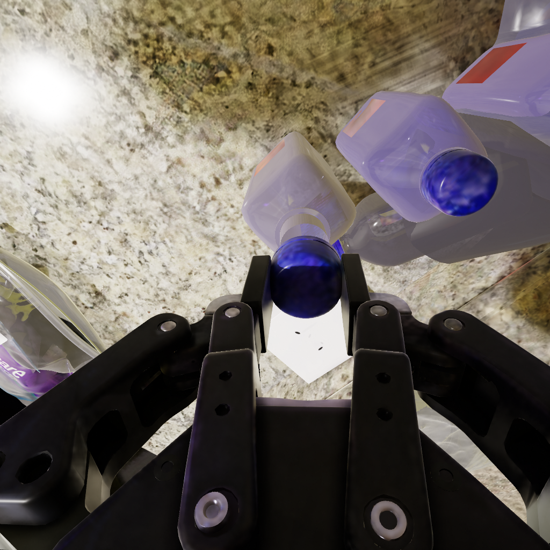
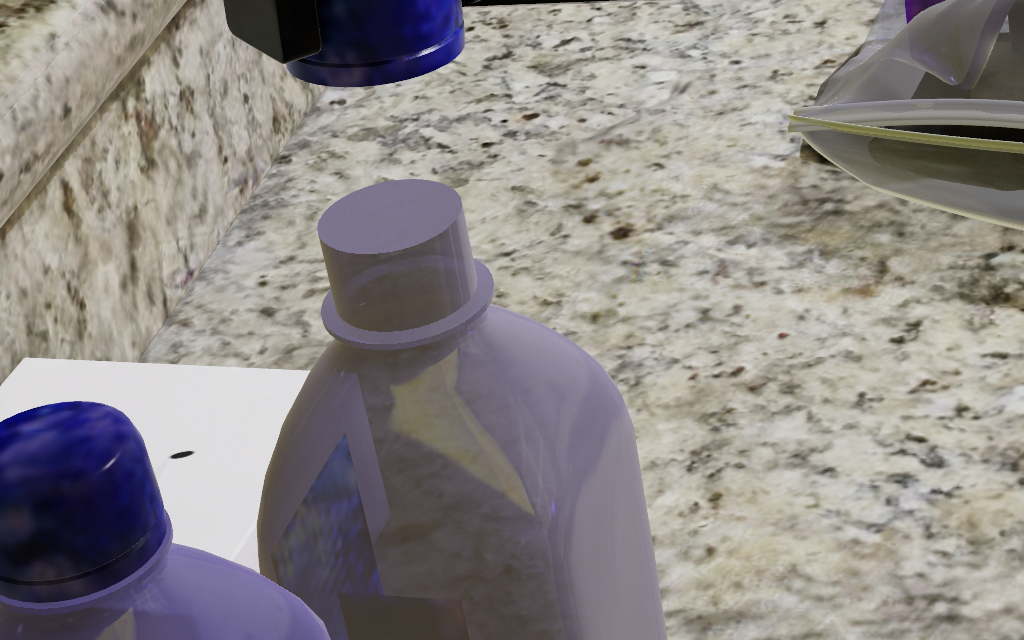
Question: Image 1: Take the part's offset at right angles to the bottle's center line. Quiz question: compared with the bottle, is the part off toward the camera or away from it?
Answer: Toward it
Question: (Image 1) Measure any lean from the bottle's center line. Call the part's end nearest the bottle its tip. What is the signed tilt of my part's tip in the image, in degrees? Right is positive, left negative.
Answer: 5°
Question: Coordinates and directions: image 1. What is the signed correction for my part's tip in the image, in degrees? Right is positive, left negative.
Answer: -5°
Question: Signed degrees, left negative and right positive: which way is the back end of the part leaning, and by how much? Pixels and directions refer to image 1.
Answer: -5°
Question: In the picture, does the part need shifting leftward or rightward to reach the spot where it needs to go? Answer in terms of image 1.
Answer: It needs shifting rightward.
